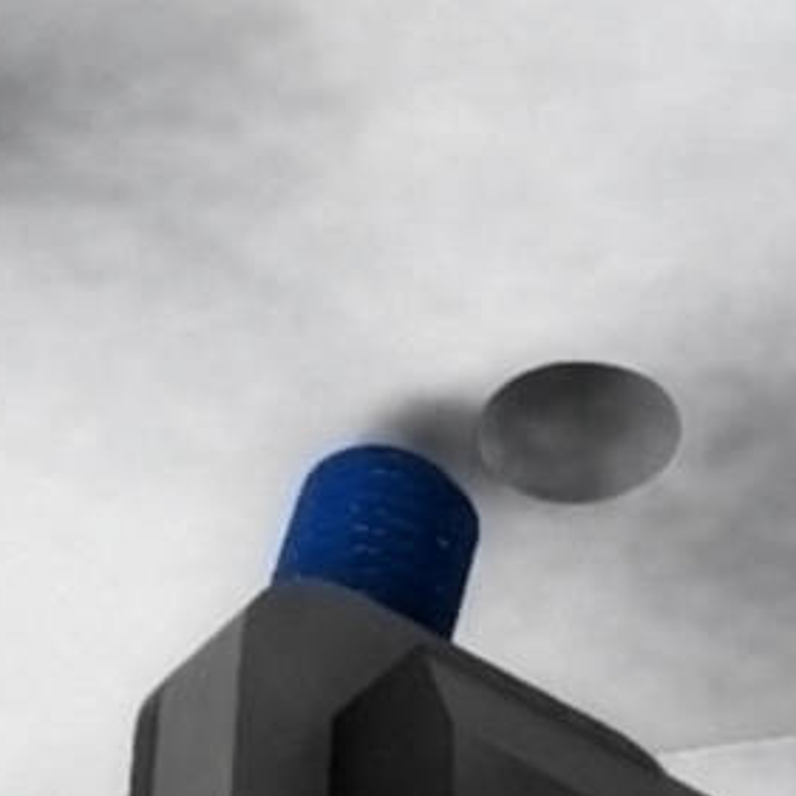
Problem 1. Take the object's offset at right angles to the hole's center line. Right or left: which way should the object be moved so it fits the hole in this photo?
right
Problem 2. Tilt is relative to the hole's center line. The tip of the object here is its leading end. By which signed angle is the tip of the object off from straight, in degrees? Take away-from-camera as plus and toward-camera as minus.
+8°
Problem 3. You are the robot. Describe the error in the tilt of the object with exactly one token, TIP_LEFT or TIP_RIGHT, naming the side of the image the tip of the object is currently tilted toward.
TIP_RIGHT
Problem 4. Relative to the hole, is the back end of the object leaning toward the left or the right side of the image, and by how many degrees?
Toward the left side, 10 degrees
